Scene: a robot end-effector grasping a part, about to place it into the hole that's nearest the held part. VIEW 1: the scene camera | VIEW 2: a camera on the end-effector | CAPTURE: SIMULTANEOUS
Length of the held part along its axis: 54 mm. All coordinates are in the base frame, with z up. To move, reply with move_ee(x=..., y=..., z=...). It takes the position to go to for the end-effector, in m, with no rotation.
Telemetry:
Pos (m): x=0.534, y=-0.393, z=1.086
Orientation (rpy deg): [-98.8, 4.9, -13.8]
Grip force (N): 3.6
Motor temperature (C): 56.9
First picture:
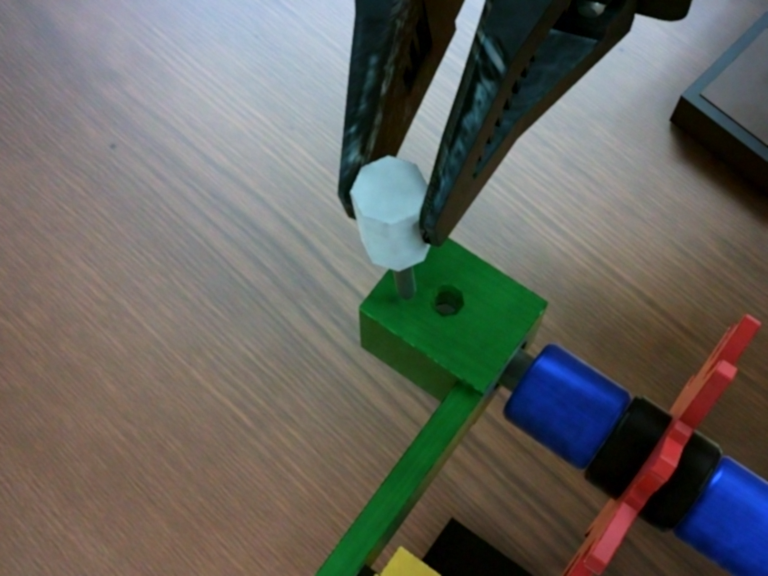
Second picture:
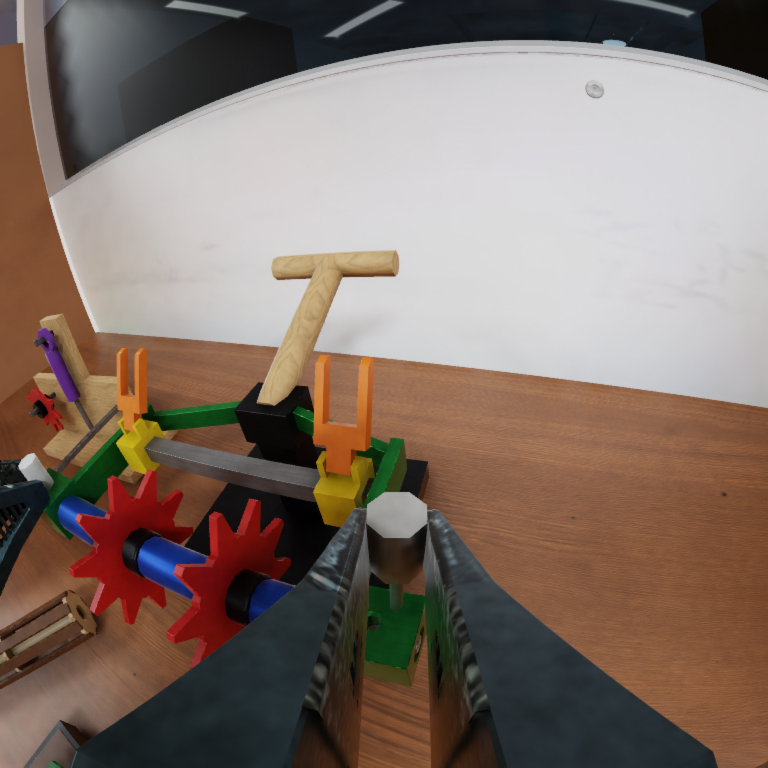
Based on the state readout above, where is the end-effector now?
x=0.534, y=-0.393, z=1.086
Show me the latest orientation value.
[-98.8, 4.9, -13.8]
